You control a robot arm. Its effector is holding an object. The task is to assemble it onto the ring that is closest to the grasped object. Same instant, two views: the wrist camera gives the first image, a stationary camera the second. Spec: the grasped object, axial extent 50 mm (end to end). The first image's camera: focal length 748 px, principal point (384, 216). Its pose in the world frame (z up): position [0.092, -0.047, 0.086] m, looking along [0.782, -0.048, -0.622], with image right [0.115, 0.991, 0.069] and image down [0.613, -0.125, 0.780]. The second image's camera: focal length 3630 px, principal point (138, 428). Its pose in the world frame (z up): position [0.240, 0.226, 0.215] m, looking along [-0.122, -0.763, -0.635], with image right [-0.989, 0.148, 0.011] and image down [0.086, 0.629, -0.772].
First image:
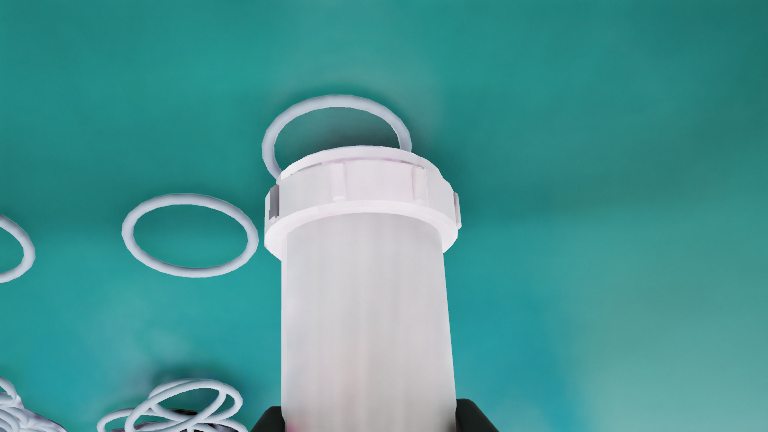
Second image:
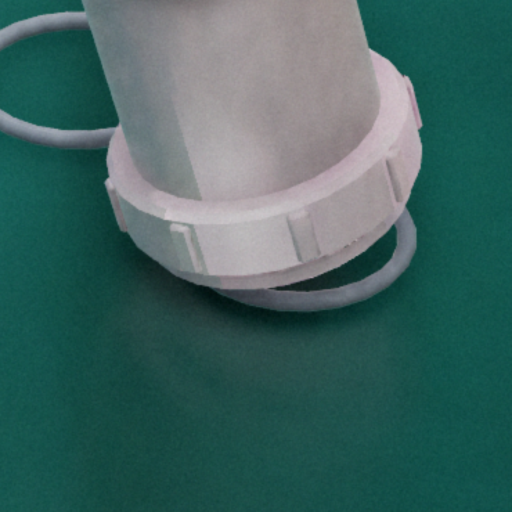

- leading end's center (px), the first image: (359, 183)
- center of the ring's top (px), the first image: (337, 155)
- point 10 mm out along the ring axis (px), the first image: (339, 203)
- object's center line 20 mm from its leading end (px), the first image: (364, 303)
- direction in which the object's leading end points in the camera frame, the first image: [-0.05, -0.92, 0.40]
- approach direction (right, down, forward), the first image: [-0.07, -0.78, 0.62]
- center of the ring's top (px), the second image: (294, 226)
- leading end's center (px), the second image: (279, 208)
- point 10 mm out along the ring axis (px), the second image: (298, 143)
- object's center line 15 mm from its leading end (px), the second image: (244, 84)
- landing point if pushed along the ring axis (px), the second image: (278, 246)
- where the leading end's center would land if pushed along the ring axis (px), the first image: (357, 162)

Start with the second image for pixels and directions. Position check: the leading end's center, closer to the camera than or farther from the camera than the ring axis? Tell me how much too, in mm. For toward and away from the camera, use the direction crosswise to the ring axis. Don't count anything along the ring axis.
3.5 mm closer

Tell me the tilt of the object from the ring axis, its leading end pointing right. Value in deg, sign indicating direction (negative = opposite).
15

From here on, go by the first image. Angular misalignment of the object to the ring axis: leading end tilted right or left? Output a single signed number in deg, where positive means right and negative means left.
1

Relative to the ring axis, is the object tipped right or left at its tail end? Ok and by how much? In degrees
1 degree left
